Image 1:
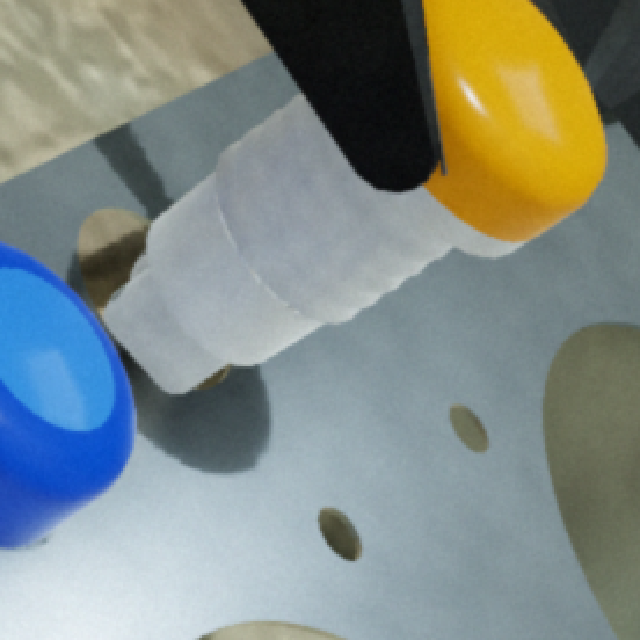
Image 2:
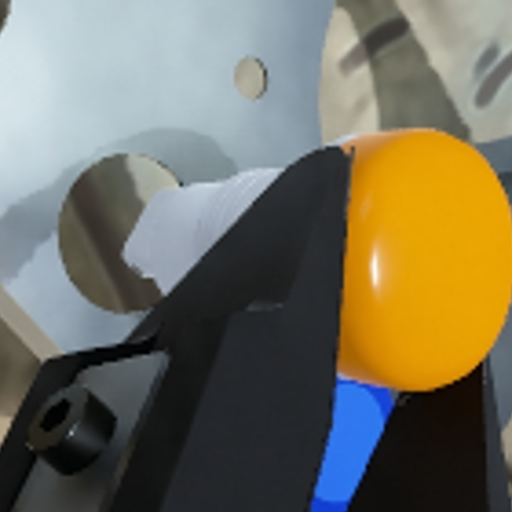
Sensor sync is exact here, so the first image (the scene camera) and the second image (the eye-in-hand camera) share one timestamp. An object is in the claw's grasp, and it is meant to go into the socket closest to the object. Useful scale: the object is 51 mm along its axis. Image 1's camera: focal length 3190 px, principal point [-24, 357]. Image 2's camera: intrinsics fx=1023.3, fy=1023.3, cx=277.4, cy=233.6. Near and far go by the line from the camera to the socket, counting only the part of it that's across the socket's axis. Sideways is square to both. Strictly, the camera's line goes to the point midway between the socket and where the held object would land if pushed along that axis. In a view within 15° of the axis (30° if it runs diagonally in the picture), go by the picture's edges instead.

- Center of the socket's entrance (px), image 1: [156, 297]
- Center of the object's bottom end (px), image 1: [150, 332]
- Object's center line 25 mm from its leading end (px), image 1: [330, 203]
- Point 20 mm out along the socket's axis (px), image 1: [295, 192]
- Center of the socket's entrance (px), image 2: [130, 233]
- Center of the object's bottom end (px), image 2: [168, 249]
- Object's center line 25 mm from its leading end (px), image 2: [289, 254]
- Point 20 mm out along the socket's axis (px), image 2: [219, 236]
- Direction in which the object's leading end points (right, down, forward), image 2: [-0.66, -0.01, 0.75]
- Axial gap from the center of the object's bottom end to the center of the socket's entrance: 0.4 mm
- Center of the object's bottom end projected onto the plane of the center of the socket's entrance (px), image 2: [166, 248]
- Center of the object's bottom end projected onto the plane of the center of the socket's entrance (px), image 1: [147, 334]

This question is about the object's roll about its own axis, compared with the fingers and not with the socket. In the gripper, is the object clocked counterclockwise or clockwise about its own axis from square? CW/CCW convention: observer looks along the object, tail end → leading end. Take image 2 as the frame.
Counterclockwise

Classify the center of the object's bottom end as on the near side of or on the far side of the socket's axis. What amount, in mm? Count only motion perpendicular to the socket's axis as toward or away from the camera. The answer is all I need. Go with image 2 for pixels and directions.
5.8 mm to the far side

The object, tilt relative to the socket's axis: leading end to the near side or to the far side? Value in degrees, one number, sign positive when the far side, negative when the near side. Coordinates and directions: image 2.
-1

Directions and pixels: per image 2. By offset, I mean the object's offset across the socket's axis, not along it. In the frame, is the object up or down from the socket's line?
It's down from the line in the frame.

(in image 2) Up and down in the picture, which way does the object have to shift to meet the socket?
Up

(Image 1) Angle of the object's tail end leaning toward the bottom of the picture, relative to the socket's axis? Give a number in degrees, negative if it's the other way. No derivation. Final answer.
1
